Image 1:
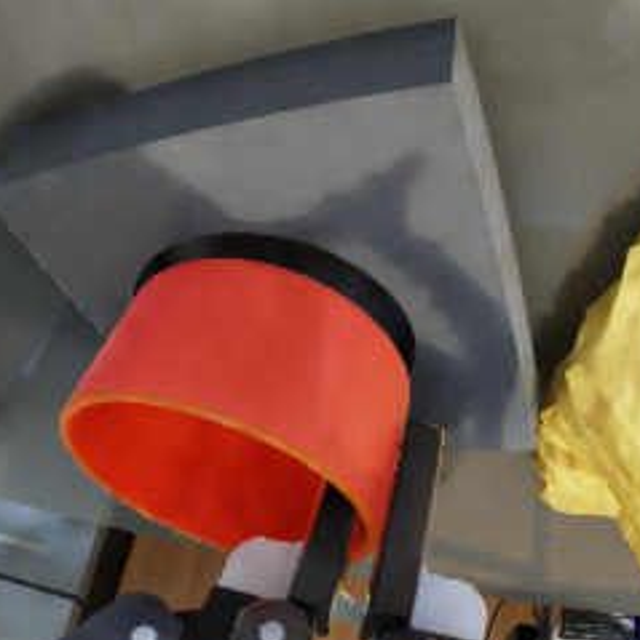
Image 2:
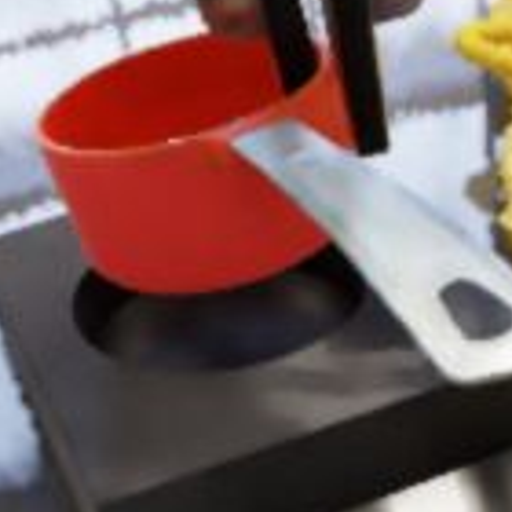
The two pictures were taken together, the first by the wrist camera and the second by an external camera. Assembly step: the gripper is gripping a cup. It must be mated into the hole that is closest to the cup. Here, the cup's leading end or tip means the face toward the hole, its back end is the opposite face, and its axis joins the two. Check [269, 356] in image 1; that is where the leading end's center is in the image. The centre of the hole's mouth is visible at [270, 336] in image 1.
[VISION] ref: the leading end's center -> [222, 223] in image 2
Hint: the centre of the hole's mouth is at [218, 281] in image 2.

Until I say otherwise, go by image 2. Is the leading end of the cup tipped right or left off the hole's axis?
Right
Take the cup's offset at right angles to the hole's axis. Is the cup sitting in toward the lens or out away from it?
out
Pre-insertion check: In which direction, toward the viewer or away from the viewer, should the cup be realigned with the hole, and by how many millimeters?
Toward the viewer, 7.1 mm
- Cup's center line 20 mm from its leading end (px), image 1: [235, 437]
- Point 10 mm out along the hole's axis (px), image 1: [259, 373]
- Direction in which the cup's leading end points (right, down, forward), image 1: [0.31, -0.79, 0.52]
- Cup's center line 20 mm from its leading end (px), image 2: [197, 138]
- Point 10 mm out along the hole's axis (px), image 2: [211, 240]
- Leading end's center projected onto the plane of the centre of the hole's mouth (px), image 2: [228, 263]
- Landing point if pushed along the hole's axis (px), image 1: [280, 318]
